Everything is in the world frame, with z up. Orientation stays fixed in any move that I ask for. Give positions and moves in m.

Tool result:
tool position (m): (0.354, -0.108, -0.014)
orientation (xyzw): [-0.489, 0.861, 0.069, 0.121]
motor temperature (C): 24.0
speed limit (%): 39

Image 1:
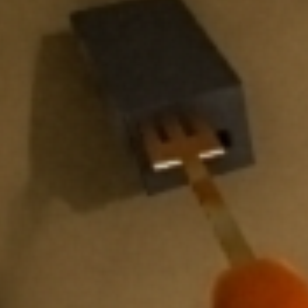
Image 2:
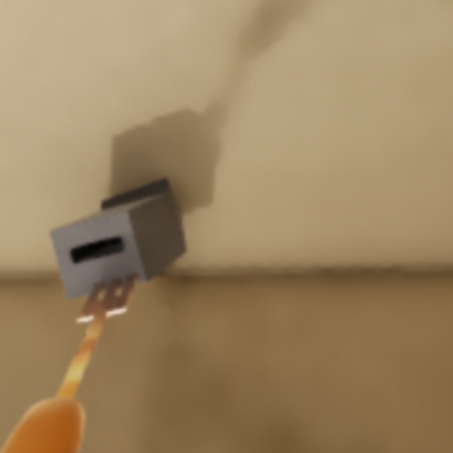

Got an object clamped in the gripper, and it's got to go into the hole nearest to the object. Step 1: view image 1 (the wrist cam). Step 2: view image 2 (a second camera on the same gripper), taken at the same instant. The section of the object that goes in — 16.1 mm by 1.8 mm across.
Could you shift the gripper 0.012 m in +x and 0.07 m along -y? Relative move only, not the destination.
(0.012, -0.070, 0.000)
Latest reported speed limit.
39%
